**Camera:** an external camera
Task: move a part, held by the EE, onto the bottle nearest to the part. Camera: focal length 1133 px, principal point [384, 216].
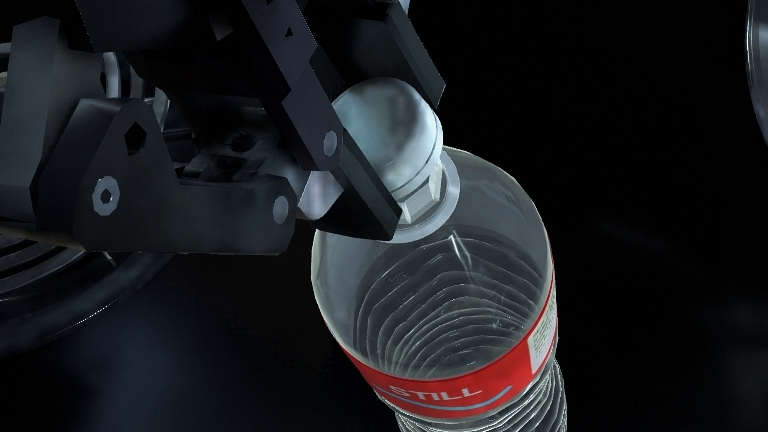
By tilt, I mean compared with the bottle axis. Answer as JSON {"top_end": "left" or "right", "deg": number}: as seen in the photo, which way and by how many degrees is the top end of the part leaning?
{"top_end": "left", "deg": 13}
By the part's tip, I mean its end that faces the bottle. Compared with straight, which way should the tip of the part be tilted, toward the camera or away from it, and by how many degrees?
Away from the camera, 7°
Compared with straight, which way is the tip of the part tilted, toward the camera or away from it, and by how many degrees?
Toward the camera, 7°
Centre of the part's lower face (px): [388, 152]
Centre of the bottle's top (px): [390, 167]
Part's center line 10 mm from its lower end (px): [369, 128]
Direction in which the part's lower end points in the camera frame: [0.42, 0.48, 0.77]
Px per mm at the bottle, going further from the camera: 3.6
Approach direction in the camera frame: [0.19, 0.48, 0.86]
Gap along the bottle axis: 5.2 mm
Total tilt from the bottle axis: 14 degrees
